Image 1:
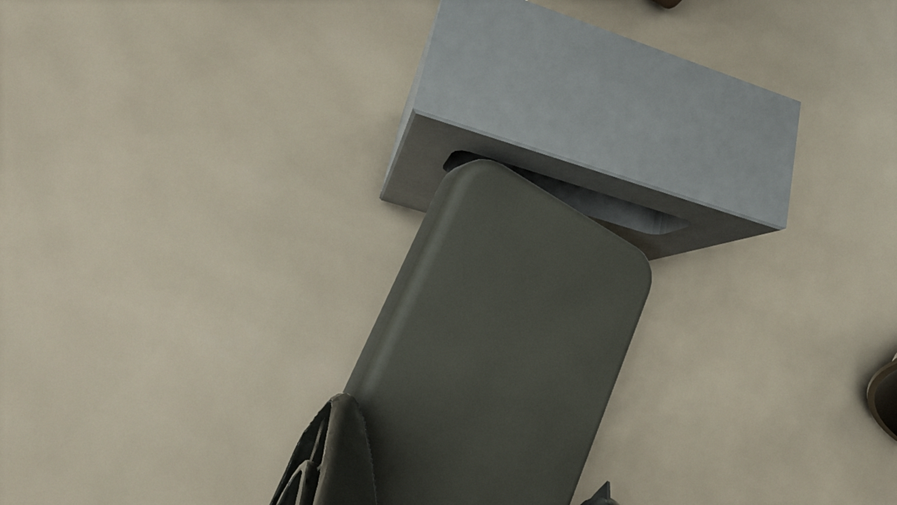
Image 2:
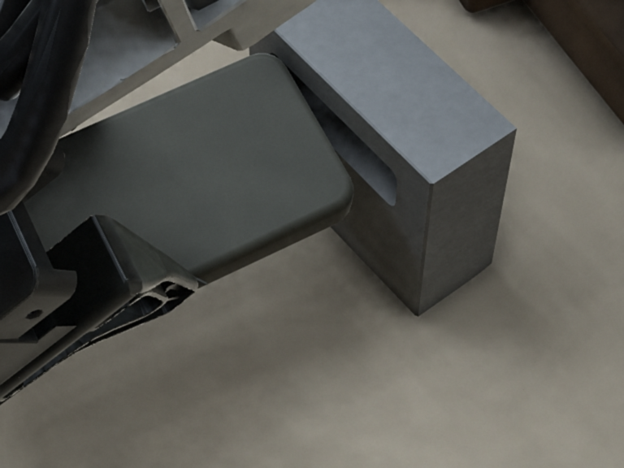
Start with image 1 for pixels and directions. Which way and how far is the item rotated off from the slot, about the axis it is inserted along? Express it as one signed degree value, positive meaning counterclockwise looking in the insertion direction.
-11°
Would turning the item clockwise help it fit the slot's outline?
No.
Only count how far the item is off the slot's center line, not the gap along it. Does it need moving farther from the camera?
Yes.
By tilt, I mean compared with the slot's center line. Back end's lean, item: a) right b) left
b
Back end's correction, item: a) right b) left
a
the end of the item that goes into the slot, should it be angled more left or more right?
left
